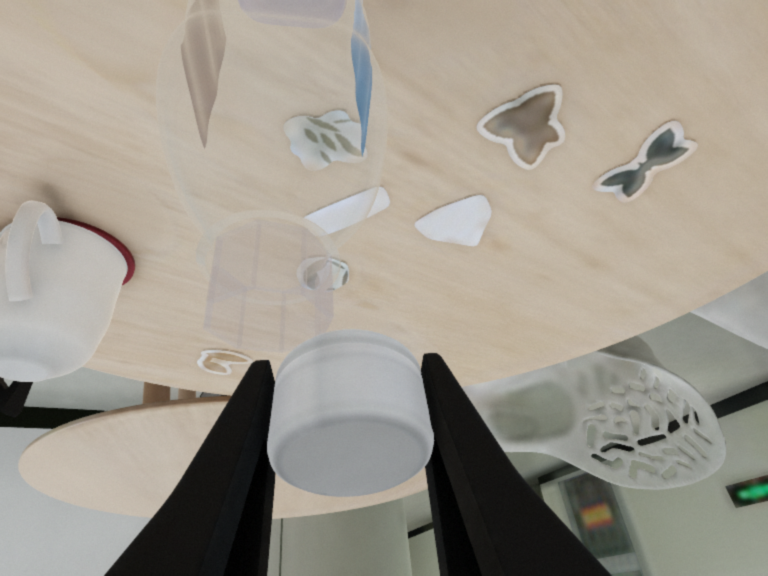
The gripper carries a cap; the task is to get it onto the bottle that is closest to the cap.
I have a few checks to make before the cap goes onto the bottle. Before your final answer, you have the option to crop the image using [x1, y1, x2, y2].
[200, 130, 590, 520]
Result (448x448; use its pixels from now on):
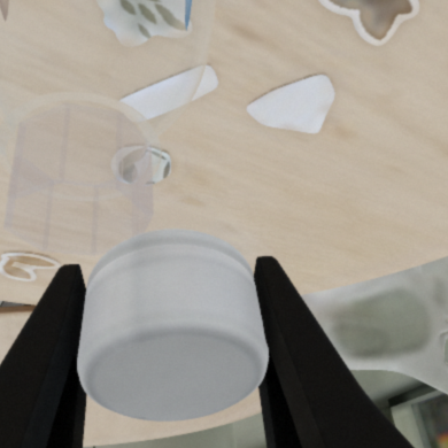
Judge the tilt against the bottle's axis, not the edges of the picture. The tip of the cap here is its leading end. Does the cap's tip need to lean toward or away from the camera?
It needs to lean toward the camera.
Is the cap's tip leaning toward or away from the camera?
It's leaning away from the camera.
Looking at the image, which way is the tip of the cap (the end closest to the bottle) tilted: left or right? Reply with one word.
right
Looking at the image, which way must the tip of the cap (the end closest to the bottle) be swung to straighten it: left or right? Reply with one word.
left
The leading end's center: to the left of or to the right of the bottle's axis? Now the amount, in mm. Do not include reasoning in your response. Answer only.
Right, 17.5 mm
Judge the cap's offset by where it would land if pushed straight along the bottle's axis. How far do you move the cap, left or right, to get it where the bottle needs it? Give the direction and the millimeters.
17.5 mm left
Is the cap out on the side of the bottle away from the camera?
Yes
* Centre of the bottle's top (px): (78, 221)
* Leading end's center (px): (171, 279)
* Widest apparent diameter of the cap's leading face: 158 px
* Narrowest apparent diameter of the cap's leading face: 102 px
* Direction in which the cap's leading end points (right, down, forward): [-0.09, -0.65, 0.76]
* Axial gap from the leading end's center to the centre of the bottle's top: 6.4 mm
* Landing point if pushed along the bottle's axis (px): (170, 250)
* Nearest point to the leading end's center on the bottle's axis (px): (76, 252)
